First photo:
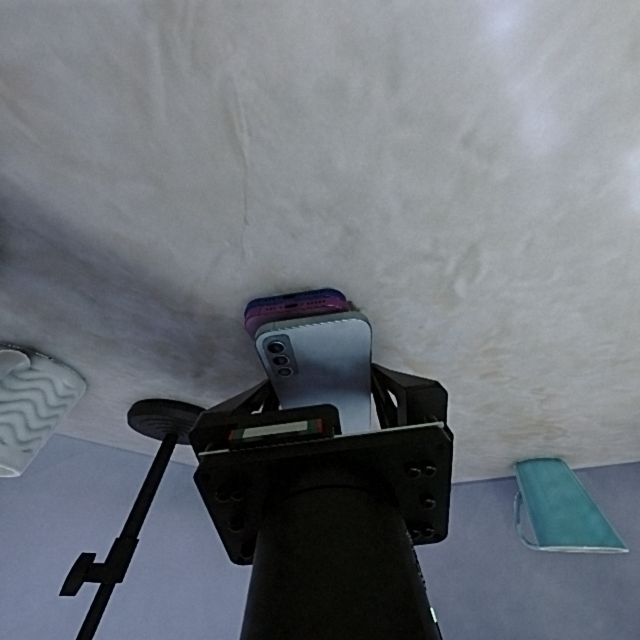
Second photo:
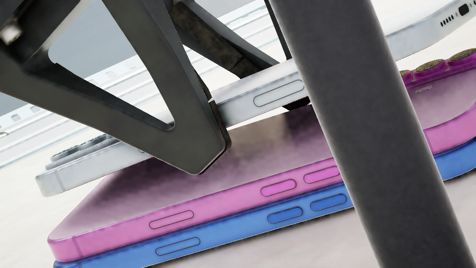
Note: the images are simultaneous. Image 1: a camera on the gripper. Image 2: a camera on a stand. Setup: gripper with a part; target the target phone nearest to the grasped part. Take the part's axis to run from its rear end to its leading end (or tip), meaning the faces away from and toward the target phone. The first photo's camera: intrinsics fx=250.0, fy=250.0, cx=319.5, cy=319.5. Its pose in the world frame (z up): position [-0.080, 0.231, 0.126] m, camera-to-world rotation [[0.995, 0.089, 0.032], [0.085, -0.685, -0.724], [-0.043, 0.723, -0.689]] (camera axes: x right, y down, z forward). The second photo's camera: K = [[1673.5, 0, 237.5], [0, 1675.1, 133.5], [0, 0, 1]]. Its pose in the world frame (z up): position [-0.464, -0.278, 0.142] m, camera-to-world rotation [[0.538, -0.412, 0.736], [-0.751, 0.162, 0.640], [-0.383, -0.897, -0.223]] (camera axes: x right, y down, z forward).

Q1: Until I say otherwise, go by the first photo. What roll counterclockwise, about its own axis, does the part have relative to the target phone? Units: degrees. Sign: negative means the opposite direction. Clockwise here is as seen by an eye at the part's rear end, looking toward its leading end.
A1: -5.6
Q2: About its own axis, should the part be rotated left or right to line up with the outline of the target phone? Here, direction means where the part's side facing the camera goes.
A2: left
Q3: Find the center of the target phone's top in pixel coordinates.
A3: [317, 374]
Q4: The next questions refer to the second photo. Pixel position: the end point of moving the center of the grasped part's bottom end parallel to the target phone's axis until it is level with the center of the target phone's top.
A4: [278, 136]
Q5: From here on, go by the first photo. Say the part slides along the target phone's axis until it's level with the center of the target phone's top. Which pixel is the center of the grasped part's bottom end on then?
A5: [324, 373]
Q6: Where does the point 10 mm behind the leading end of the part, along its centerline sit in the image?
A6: [324, 398]
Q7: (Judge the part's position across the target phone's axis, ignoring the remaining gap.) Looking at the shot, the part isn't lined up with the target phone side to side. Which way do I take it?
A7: Left
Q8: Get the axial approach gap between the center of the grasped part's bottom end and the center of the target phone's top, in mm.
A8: 11.7 mm
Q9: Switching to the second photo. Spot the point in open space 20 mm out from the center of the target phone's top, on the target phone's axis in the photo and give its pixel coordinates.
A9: [247, 86]
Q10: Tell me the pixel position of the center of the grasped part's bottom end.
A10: [264, 103]
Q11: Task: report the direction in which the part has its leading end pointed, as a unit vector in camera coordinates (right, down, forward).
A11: [0.40, 0.91, 0.08]
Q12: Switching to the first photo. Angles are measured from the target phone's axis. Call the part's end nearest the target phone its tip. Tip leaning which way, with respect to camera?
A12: Away from the camera.
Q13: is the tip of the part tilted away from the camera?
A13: yes
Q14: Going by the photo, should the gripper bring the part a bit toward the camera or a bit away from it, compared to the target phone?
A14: A bit away from the camera, 1.0 mm.
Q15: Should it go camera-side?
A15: No.
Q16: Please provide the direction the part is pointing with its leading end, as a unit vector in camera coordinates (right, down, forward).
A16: [-0.07, -0.65, 0.75]
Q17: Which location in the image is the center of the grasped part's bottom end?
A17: [323, 386]
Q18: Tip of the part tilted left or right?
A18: Left
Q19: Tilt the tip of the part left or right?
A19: Right
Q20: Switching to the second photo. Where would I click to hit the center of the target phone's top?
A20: [272, 143]
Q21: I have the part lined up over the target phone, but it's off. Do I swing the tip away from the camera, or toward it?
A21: Away from the camera.
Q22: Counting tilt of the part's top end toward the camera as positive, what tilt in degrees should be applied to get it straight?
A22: 8.3°
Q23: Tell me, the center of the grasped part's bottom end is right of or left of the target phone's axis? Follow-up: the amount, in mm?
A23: right, 2.6 mm
